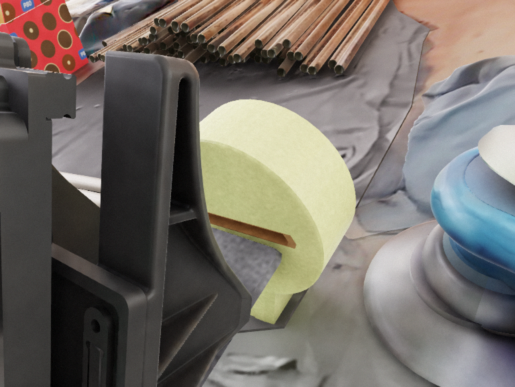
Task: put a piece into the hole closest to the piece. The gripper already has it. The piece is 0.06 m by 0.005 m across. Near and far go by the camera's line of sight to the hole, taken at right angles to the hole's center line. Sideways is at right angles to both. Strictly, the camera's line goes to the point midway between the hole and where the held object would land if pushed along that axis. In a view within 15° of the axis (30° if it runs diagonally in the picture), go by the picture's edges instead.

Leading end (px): (235, 234)
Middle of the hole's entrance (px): (233, 224)
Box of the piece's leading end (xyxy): [193, 220, 282, 250]
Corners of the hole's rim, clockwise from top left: (184, 206), (286, 235), (289, 246), (188, 216)
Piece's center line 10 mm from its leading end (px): (224, 249)
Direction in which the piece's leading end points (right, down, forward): [0.51, -0.66, 0.56]
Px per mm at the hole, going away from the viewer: 1.1
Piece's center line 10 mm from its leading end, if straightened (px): (223, 248)
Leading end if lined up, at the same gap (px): (232, 225)
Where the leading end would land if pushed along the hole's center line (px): (235, 234)
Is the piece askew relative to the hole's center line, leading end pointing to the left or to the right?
Left
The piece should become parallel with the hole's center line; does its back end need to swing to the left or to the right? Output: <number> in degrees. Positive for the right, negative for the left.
-3
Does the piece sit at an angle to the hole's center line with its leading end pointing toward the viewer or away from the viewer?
Toward
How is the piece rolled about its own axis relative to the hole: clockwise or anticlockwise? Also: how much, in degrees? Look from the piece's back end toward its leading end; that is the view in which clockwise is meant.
Clockwise, 1°
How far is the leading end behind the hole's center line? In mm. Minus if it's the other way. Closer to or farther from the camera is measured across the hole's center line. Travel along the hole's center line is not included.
5
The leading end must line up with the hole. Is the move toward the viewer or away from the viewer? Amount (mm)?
Toward, 5 mm
